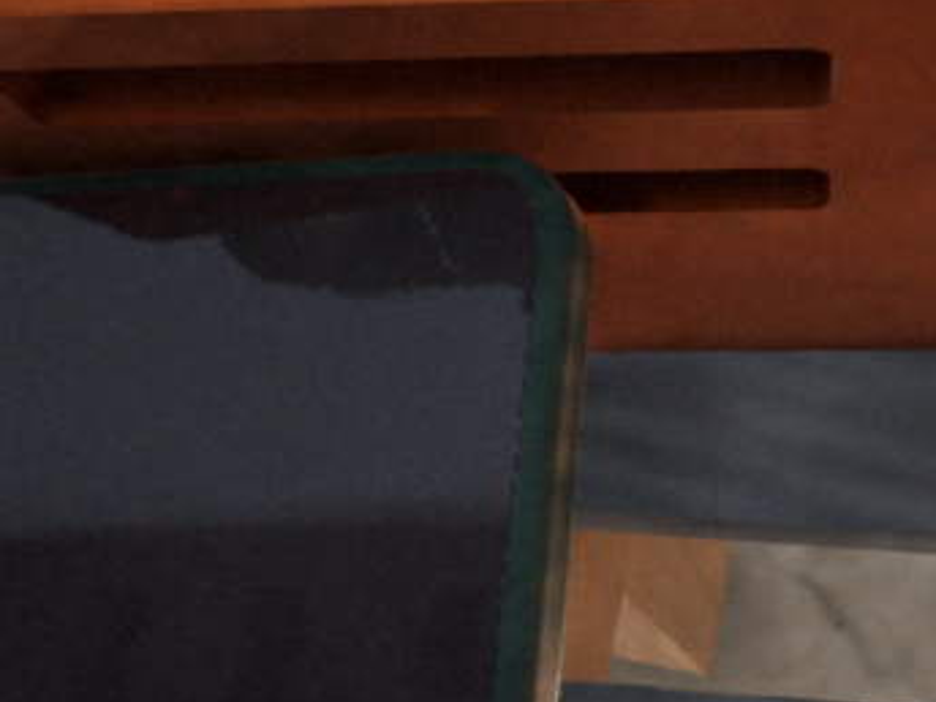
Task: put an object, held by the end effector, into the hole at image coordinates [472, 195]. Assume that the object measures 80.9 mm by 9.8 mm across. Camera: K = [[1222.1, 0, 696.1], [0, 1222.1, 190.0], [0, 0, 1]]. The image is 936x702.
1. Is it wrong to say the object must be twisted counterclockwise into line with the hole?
Yes
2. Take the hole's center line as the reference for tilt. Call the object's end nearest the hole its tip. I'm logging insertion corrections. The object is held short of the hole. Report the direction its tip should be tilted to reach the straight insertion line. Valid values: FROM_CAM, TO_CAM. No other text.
FROM_CAM
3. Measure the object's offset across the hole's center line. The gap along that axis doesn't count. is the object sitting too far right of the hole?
no
